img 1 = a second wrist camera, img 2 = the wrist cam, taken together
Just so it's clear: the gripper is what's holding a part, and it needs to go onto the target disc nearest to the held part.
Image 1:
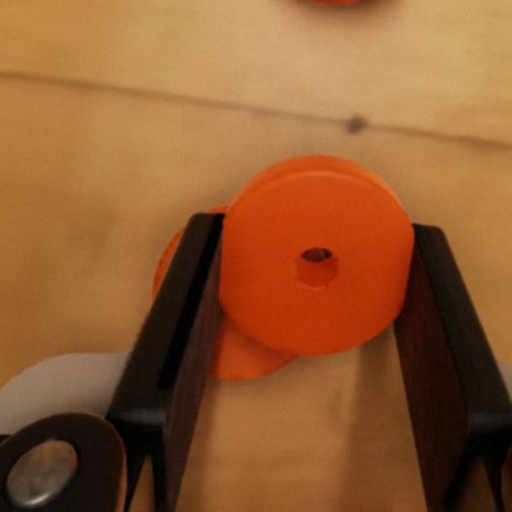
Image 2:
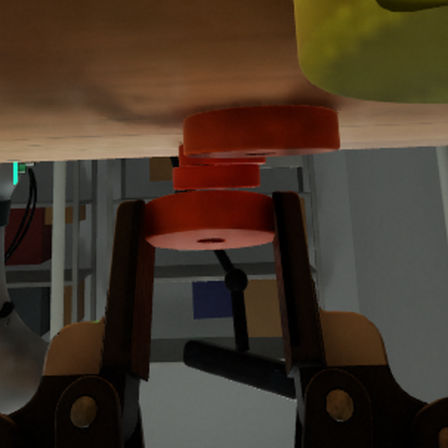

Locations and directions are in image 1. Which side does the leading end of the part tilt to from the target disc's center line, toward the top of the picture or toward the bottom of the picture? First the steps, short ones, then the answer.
Leading end at (315, 243)
10 mm back along its center line: (317, 271)
If it were straight, that would be at (319, 256)
The difference has a component of 15.4 px toward the bottom of the picture
At about 5.91 px/mm, that's 15.4 / 5.91 = 2.6 mm
Its back end leans asin(2.6 / 10) = 15° that way, so its leading end points toward the top of the picture
Answer: Up
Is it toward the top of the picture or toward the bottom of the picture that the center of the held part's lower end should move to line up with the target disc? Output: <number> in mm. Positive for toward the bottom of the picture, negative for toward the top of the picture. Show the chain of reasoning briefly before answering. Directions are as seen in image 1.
Leading end at (315, 243), target disc at (242, 292)
Gap along the axis ≈ 12.6 mm
Pushed straight on, it lands at (312, 231)
Its miss has a component of 59.2 px toward the top of the picture
Scale that way ≈ 4.64 px/mm
Offset = 59.2 / 4.64 = 12.8 mm
Answer: 12.8
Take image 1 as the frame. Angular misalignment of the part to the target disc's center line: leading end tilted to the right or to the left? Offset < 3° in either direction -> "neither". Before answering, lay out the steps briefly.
Leading end at (315, 243)
10 mm back along its center line: (317, 271)
If it were straight, that would be at (319, 256)
The difference has a component of 2.2 px to the left
At about 5.86 px/mm, that's 2.2 / 5.86 = 0.4 mm
Its back end leans asin(0.4 / 10) = 2° that way, so its leading end points to the right
Answer: neither
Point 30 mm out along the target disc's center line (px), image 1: (222, 358)
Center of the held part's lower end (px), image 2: (210, 205)
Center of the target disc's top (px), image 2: (260, 154)
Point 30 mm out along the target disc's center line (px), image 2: (268, 283)
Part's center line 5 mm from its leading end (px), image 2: (211, 224)
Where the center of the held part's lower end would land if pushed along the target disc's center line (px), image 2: (208, 158)
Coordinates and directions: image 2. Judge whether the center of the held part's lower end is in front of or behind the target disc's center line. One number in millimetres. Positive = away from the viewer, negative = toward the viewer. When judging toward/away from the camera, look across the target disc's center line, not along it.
14.2
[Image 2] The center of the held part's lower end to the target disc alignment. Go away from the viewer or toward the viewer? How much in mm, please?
Toward, 14.2 mm
